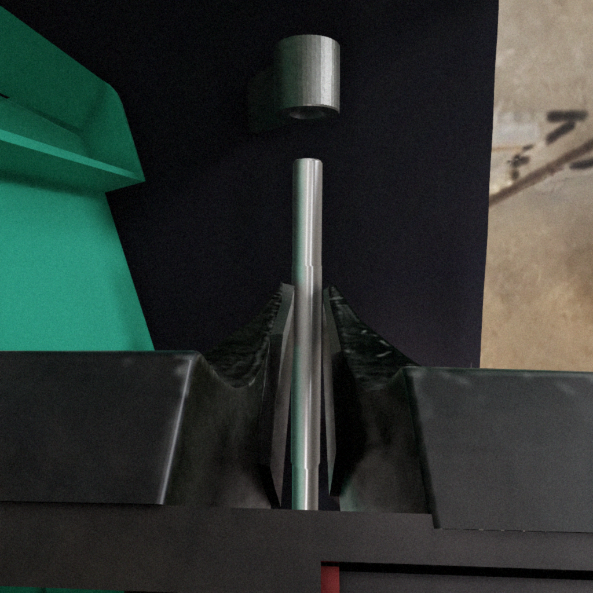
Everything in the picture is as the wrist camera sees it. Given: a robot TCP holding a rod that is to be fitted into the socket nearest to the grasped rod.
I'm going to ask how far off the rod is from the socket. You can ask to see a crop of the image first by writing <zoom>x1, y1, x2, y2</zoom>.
<zoom>220, 100, 430, 310</zoom>
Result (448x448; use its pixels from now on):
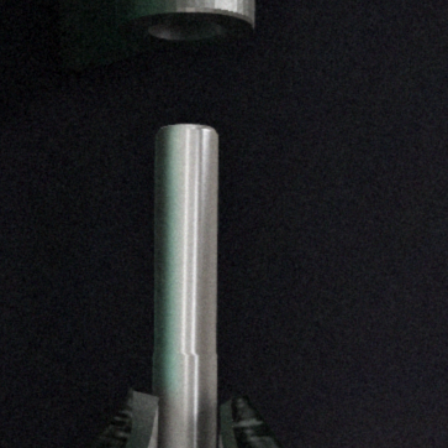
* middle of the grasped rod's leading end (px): [186, 129]
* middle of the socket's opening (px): [185, 30]
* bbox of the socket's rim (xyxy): [148, 20, 222, 39]
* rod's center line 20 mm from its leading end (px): [185, 258]
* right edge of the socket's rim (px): [222, 30]
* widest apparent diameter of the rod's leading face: 63 px
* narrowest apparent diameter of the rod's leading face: 14 px
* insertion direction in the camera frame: [-0.01, -0.99, -0.15]
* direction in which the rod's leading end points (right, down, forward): [0.01, -1.00, -0.09]
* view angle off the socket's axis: 76.2°
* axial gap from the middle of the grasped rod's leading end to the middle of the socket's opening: 16 mm
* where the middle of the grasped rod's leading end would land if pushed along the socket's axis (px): [186, 24]
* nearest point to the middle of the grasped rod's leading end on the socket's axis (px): [185, 133]
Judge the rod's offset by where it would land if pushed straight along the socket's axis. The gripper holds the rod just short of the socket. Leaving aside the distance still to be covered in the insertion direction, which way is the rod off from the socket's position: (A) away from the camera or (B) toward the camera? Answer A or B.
B
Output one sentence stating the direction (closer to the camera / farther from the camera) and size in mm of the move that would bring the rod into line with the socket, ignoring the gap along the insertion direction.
Move it 4 mm farther from the camera.
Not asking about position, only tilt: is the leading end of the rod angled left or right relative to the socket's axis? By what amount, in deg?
0.6° right
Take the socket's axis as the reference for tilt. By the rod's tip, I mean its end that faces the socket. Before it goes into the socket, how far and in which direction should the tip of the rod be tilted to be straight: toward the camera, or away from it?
3.8° toward the camera
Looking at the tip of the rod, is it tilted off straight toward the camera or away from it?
Away
